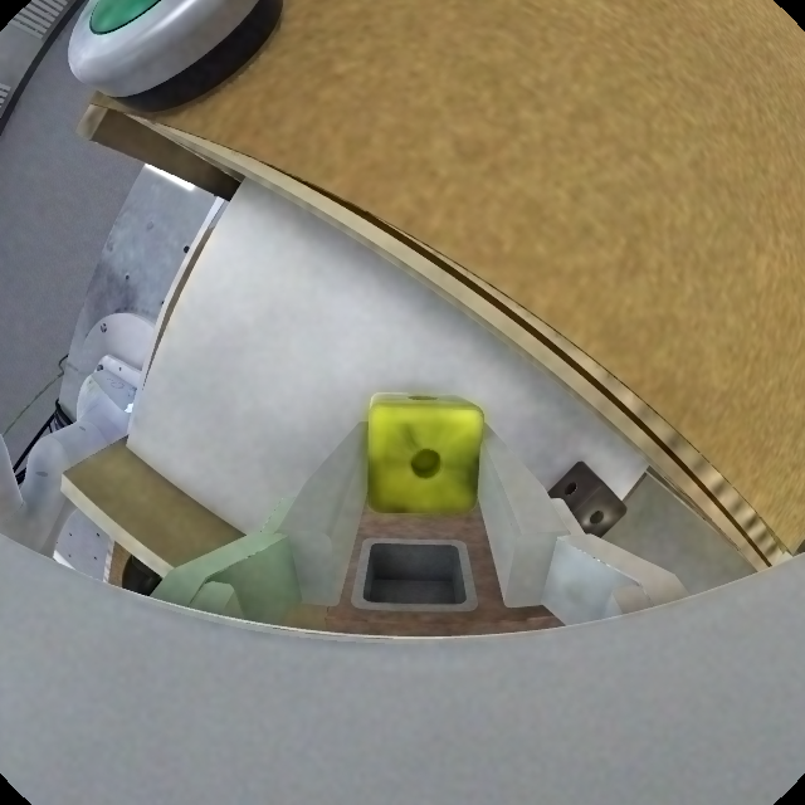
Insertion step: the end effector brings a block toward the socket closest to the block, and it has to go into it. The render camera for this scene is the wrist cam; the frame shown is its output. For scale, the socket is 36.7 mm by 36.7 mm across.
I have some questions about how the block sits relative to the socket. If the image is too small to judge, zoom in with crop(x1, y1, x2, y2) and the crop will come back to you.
crop(280, 320, 600, 640)
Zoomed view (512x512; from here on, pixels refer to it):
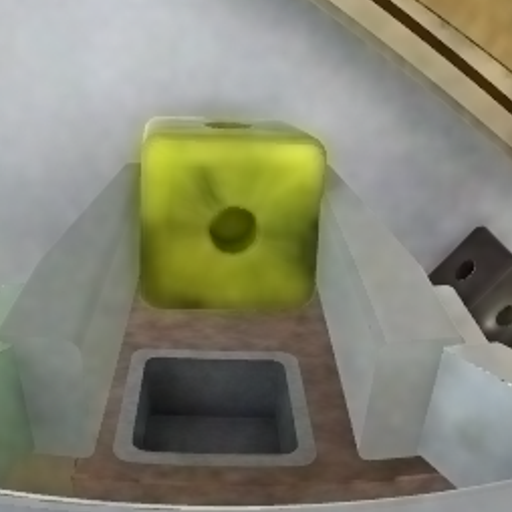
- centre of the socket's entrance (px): (215, 402)
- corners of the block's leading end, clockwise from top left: (144, 255), (280, 257), (313, 313), (141, 314)
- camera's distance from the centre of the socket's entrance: 15.0 cm
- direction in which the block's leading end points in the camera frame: [-0.04, 0.99, 0.14]
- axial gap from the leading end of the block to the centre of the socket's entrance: 31.9 mm
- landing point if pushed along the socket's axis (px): (214, 394)
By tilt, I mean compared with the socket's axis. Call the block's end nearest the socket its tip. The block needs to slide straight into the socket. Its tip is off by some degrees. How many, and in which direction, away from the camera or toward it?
6 degrees, toward the camera.
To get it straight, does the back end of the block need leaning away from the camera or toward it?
Toward the camera
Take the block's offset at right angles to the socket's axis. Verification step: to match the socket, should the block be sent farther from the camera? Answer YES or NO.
NO
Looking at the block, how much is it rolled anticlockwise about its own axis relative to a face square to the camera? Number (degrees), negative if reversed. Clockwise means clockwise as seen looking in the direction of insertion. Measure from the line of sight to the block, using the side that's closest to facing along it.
+7
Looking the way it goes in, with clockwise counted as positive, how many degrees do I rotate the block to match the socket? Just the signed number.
+5
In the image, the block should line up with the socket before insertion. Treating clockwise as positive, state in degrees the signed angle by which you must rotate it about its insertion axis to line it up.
+5°
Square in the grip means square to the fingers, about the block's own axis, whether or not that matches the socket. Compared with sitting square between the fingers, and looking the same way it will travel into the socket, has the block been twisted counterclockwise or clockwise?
counterclockwise
